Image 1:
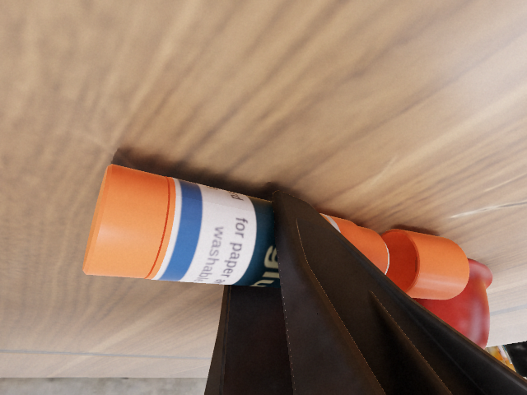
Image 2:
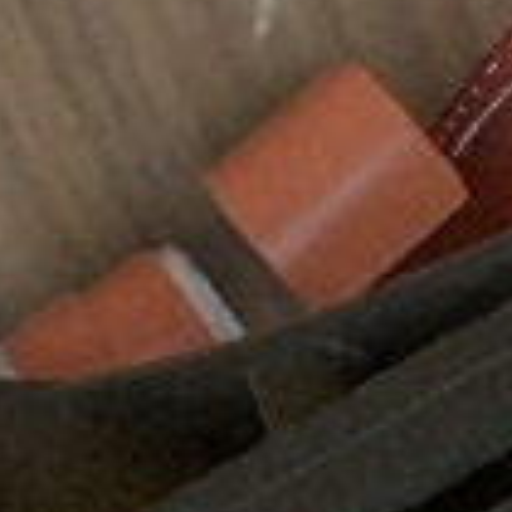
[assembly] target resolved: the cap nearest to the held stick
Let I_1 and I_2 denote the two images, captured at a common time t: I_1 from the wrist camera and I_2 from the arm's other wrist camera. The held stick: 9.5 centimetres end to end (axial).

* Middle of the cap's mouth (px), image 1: (392, 261)
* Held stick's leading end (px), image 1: (367, 258)
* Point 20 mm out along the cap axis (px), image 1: (350, 256)
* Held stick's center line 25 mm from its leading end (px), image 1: (320, 251)
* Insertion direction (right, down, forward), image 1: [0.93, 0.17, 0.33]
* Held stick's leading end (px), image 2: (215, 300)
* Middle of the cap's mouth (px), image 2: (262, 248)
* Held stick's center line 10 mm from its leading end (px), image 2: (157, 343)
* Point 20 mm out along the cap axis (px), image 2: (154, 343)
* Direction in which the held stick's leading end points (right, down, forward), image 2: [0.81, -0.57, 0.11]
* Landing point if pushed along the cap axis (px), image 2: (269, 254)
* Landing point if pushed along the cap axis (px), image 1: (387, 261)

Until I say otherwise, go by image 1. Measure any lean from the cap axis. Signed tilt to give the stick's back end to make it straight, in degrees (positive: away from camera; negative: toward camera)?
+11.1°

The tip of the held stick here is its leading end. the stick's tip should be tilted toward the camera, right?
yes

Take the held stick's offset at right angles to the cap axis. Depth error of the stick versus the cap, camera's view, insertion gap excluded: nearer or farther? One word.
farther
